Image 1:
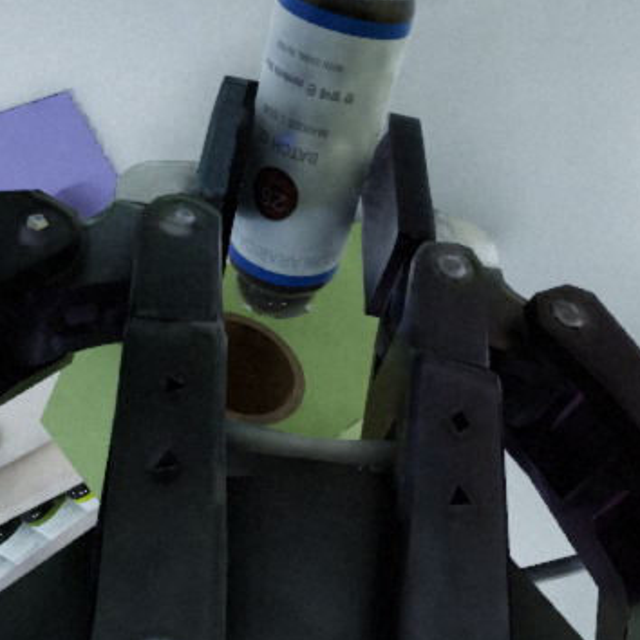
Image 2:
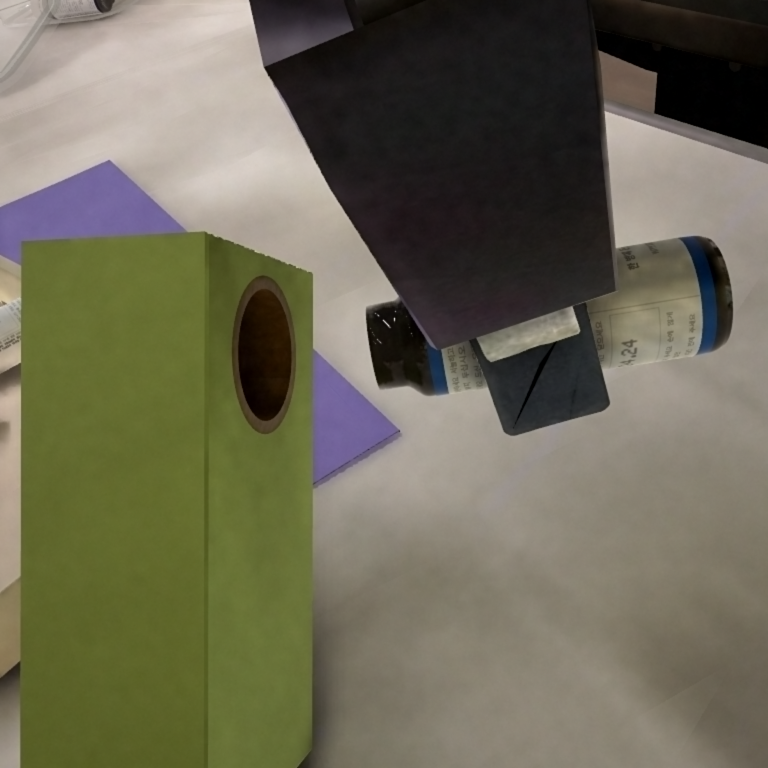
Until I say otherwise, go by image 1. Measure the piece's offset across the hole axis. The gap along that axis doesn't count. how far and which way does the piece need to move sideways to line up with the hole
1.5 mm right
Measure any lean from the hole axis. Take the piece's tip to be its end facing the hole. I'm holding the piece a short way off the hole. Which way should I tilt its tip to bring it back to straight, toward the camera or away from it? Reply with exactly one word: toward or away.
toward
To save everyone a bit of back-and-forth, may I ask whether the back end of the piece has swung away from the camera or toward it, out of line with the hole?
Toward
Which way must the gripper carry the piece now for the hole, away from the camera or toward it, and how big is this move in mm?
Away from the camera, 0.8 mm.
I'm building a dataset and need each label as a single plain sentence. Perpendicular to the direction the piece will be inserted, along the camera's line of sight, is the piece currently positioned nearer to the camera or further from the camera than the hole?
It is positioned nearer to the camera.
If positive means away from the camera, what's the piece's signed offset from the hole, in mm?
-0.8 mm
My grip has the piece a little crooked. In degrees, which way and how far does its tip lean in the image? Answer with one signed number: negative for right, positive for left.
-12°
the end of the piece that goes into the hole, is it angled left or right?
right
